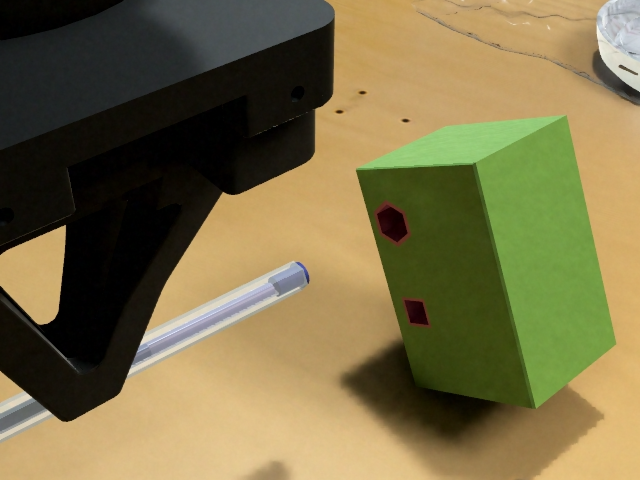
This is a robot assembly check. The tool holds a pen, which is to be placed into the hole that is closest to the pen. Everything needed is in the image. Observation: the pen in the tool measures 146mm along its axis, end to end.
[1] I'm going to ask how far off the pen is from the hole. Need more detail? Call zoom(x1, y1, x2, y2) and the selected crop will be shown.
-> zoom(180, 120, 440, 380)
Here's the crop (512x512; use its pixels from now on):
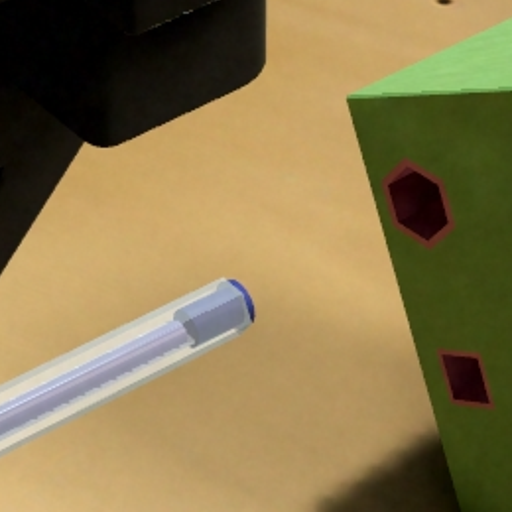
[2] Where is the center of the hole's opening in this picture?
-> (417, 203)
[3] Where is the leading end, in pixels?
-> (240, 298)
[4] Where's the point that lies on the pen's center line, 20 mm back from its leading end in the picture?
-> (115, 360)
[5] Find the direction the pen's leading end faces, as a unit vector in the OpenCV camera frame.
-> [0.77, -0.37, 0.52]
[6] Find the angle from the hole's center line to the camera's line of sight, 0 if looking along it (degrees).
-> 49.9
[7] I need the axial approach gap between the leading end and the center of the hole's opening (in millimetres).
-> 36.1
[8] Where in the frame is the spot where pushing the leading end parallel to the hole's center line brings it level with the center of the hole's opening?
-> (426, 198)
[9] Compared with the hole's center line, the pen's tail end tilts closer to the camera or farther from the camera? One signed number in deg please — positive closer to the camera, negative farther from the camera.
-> -4.2
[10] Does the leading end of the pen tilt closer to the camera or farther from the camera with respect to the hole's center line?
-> Closer
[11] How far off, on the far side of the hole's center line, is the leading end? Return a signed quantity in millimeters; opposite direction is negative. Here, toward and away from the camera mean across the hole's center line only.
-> -2.3
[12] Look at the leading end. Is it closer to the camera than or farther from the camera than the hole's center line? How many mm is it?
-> 2.3 mm closer
